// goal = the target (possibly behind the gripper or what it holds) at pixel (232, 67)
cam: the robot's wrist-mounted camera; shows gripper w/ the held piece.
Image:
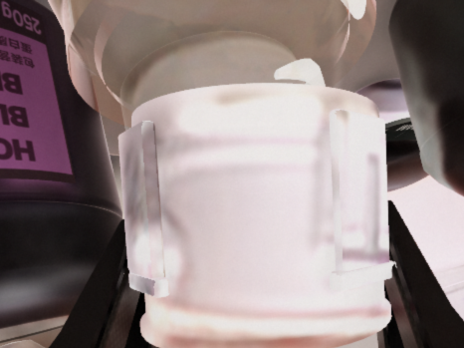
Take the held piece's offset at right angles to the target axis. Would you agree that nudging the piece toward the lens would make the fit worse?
No
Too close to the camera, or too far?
Too far.
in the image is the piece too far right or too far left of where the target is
too far right
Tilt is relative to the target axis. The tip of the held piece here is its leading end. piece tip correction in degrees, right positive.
-13
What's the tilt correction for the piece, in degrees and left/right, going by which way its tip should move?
13° left
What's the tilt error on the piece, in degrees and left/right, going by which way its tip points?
13° right
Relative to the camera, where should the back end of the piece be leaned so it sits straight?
Toward the camera
